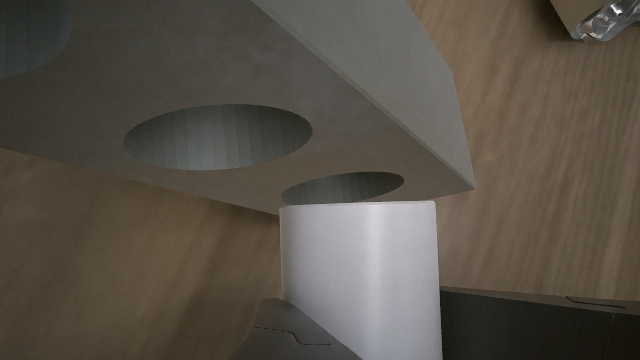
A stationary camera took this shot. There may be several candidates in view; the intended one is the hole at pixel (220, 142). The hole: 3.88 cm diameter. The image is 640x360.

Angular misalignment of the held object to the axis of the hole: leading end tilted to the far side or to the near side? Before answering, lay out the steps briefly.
If it were straight, the held object would be seen about 78° from end-on
It's seen about 89° from end-on
Its back end leans 89 - 78 = 11° to the far side, so its leading end points to the near side
Final answer: near side
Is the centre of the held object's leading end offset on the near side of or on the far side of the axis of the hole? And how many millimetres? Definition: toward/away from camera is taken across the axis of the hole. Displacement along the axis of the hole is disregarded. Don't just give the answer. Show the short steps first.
Leading end at [356, 203], hole at [220, 142]
Gap along the axis ≈ 15.2 mm
Pushed straight in, it lands at [346, 138]
Its miss has a component of 10.8 px to the far side
Scale that way ≈ 1.54 px/mm
Offset = 10.8 / 1.54 = 7.0 mm
Final answer: far side, 7.0 mm
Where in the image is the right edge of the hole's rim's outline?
[312, 131]
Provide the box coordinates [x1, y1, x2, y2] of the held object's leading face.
[279, 200, 434, 206]
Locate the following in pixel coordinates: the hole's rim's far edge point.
[233, 168]
